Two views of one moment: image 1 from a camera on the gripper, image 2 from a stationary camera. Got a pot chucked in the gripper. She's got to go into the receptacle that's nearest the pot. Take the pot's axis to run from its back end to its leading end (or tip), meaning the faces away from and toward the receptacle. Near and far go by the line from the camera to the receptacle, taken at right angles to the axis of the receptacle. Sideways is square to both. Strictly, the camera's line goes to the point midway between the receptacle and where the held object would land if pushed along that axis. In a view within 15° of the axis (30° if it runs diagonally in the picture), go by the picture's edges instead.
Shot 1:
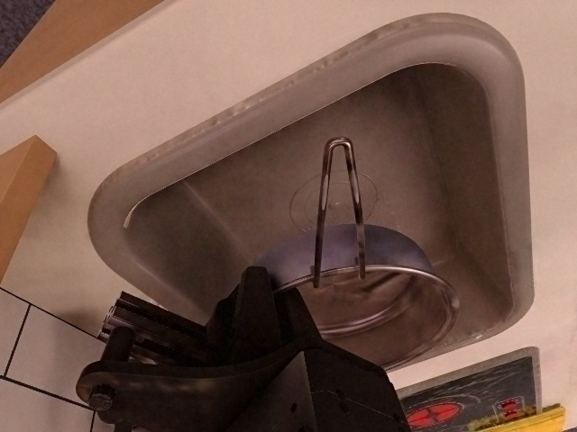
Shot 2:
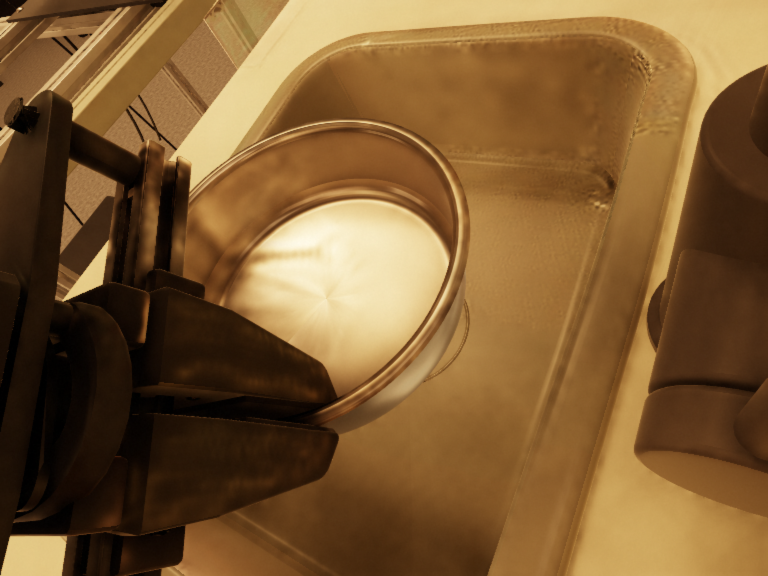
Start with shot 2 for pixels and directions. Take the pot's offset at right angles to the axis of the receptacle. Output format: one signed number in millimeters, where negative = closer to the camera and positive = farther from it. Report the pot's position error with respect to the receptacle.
-19

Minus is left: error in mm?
-18 mm

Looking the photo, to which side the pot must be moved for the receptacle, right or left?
Right

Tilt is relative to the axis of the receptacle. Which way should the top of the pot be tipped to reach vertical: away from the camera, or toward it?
away

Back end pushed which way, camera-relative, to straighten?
Away from the camera.
